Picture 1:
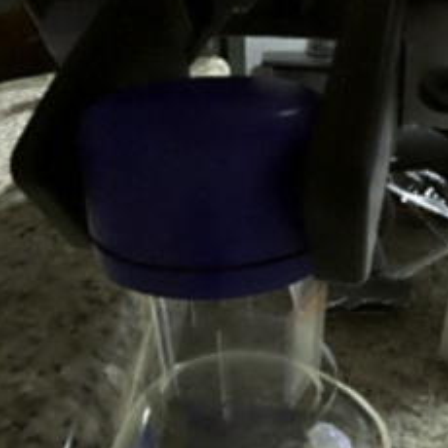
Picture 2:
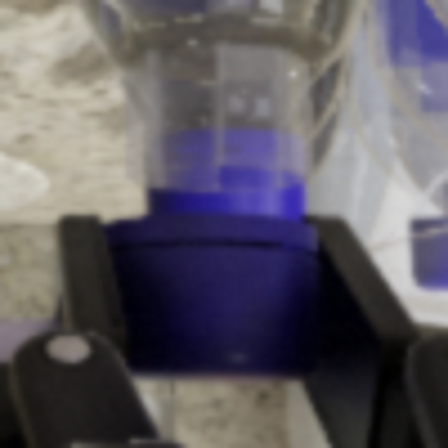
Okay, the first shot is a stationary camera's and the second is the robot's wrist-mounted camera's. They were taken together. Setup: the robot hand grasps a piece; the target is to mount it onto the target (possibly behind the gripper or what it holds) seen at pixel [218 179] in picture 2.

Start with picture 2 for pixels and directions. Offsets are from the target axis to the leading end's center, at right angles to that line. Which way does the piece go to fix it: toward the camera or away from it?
Toward the camera, 2.3 mm.

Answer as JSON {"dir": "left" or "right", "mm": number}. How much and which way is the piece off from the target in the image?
{"dir": "left", "mm": 2.2}

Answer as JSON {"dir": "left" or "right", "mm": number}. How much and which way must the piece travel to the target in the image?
{"dir": "right", "mm": 2.2}

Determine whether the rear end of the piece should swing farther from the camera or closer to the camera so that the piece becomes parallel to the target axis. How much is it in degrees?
farther, 3°

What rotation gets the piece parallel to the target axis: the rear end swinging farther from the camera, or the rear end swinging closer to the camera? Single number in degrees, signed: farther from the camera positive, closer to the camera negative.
3
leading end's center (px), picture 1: [213, 240]
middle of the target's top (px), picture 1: [234, 277]
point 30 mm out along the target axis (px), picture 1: [225, 64]
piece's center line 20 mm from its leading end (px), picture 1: [206, 89]
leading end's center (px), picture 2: [203, 232]
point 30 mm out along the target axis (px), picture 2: [223, 402]
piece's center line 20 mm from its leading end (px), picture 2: [207, 379]
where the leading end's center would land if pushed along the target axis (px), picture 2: [202, 181]
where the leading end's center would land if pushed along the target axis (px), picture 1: [216, 285]
